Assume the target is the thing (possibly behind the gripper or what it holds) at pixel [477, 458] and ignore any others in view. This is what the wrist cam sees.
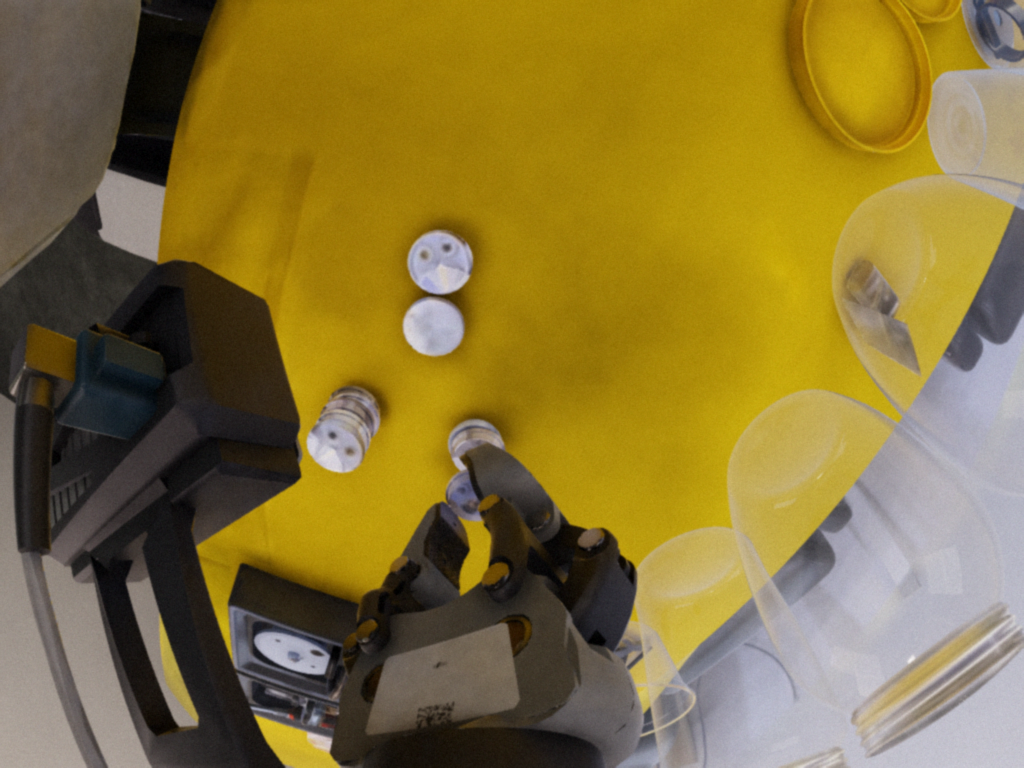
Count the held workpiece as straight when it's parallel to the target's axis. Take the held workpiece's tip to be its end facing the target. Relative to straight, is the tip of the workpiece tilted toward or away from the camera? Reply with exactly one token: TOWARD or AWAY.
AWAY
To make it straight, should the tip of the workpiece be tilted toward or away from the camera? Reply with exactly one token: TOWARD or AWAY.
TOWARD
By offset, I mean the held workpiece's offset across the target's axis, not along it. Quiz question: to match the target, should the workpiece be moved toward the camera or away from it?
Toward it
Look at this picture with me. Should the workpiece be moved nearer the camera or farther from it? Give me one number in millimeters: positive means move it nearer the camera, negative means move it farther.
+1.7 mm
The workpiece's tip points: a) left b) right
a
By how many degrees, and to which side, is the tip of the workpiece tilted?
3° to the left
